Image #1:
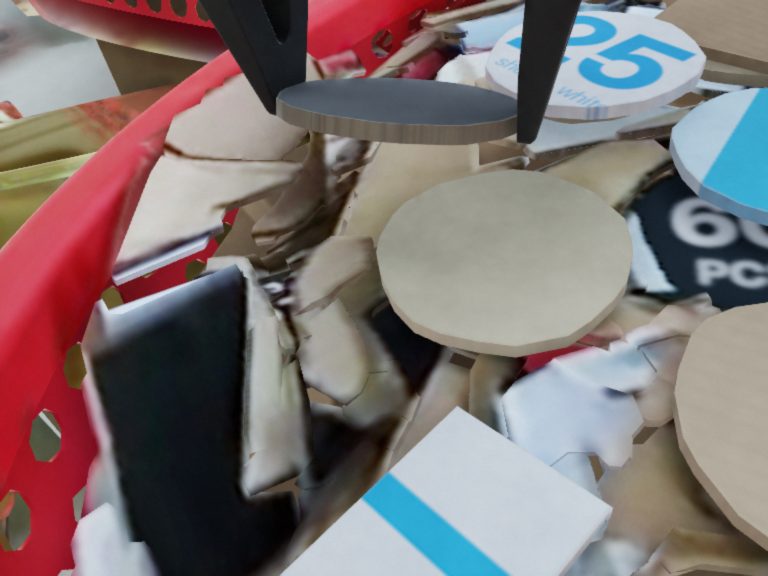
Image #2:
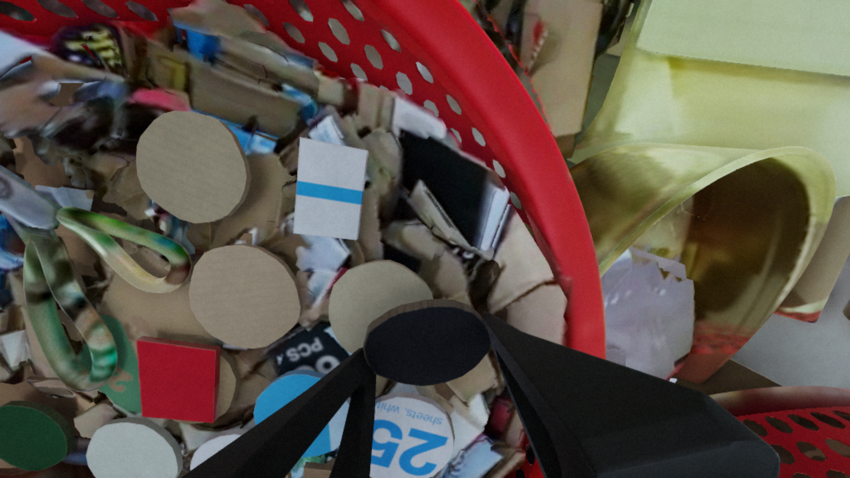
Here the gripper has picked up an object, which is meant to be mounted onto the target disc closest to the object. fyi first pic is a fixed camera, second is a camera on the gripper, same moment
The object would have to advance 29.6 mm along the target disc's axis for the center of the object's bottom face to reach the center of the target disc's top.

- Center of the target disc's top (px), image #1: (502, 246)
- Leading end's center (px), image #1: (401, 114)
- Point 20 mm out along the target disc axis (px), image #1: (501, 176)
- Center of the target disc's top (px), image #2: (381, 314)
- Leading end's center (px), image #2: (427, 343)
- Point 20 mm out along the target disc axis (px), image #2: (375, 334)
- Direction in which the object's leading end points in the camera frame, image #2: [-0.08, -0.51, 0.85]
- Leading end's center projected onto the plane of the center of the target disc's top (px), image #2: (425, 311)
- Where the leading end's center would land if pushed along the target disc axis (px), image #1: (414, 218)
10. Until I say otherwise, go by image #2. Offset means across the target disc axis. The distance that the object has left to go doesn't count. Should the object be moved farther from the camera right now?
Yes
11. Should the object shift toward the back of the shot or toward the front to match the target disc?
Toward the back
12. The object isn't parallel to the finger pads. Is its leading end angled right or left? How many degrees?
Unclear from this view: probably between 6 degrees left and 24 degrees right. A closer look or another angle would help.
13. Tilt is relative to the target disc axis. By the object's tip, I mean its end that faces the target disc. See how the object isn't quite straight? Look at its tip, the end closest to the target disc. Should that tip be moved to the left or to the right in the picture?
Right
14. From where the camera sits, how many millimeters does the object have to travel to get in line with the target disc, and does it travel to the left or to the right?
24.1 mm, to the left
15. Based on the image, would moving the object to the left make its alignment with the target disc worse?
No
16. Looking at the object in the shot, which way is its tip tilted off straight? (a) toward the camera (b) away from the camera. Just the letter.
a
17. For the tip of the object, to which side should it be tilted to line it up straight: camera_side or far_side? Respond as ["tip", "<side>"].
["tip", "far_side"]
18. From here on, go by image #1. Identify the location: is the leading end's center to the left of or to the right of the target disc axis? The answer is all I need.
Left
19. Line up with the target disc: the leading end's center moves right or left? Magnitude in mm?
20.8 mm right
